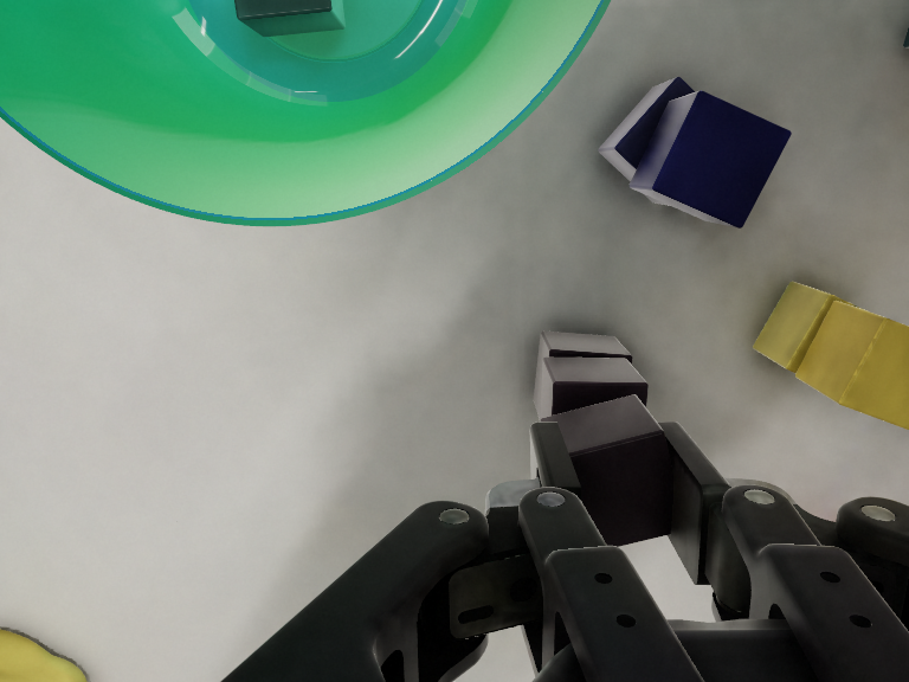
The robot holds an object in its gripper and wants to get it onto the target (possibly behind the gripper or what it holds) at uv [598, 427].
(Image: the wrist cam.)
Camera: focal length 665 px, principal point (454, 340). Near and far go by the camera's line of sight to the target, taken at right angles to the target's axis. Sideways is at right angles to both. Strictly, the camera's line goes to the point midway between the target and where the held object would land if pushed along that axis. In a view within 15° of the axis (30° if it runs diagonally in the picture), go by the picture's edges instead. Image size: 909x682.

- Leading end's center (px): (597, 450)
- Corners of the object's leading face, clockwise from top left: (538, 417), (635, 392), (655, 481), (561, 504)
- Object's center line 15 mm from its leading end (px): (610, 475)
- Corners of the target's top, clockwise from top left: (553, 381), (650, 383), (642, 471), (549, 470)
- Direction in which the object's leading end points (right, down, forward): [0.01, -0.24, 0.97]
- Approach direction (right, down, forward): [0.01, -0.25, 0.97]
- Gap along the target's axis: 8 mm
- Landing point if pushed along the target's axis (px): (592, 437)
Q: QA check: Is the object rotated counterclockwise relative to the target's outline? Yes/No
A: Yes
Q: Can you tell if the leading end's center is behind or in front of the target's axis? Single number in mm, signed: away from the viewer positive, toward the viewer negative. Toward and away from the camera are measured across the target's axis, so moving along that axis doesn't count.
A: +2
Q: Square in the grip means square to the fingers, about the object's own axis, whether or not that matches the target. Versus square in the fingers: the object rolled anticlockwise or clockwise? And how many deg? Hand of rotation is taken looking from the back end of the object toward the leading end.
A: Anticlockwise, 15°
